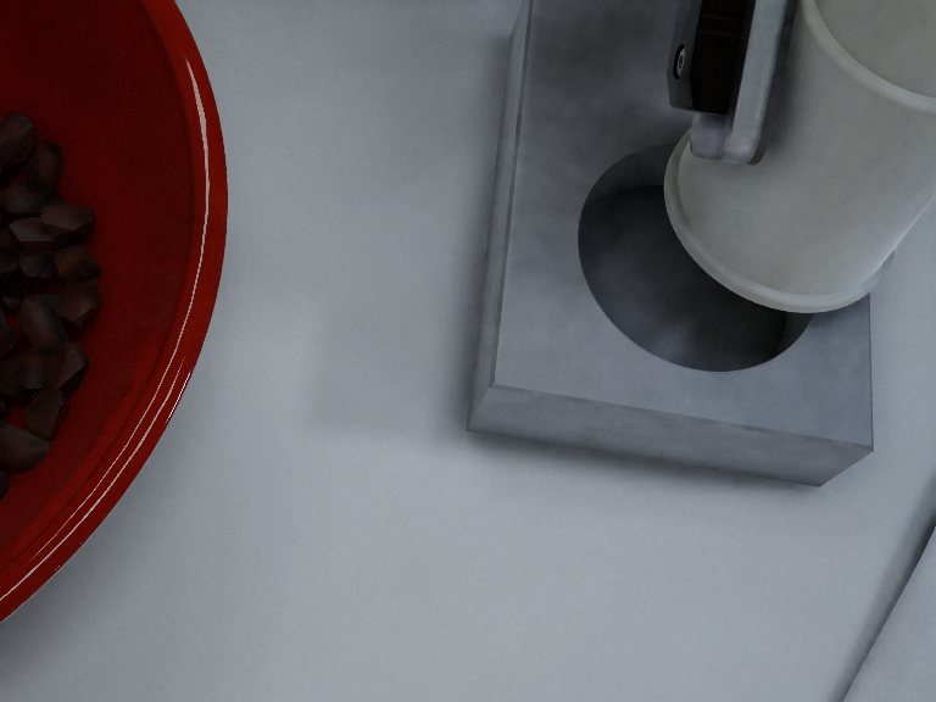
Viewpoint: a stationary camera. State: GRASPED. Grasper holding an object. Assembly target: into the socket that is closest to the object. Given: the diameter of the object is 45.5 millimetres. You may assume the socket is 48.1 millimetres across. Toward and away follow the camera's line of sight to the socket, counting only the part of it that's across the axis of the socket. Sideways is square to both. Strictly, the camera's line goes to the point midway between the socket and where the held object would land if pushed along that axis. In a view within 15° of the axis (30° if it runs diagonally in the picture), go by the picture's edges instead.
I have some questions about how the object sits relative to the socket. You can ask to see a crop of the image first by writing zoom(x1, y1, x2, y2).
zoom(366, 0, 936, 570)
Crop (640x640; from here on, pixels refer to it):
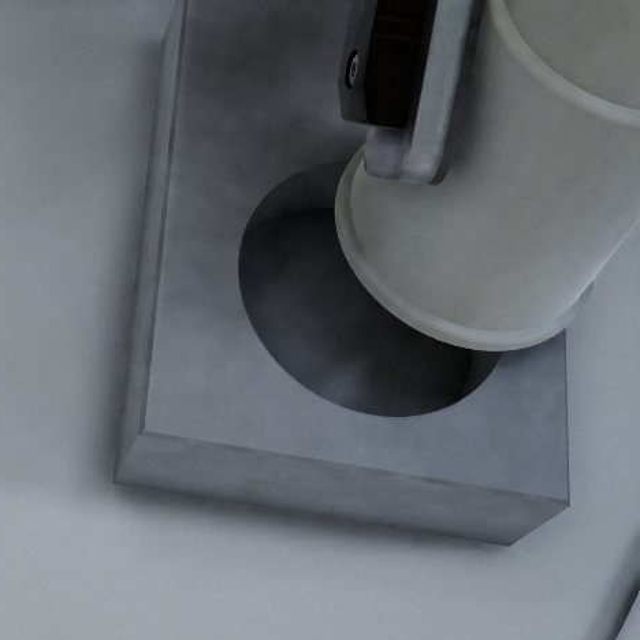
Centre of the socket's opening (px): (376, 283)
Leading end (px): (463, 236)
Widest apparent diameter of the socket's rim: 287 px
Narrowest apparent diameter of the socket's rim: 240 px
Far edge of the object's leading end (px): (523, 160)
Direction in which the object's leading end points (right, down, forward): [-0.19, 0.49, 0.85]
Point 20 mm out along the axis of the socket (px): (420, 226)
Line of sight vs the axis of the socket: 34°
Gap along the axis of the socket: 5.9 mm
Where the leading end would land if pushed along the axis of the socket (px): (449, 252)
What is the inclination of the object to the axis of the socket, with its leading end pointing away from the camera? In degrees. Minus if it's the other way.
-6
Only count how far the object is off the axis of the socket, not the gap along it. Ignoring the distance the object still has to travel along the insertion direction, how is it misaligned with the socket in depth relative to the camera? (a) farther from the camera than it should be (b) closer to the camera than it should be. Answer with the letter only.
a
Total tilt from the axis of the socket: 7°
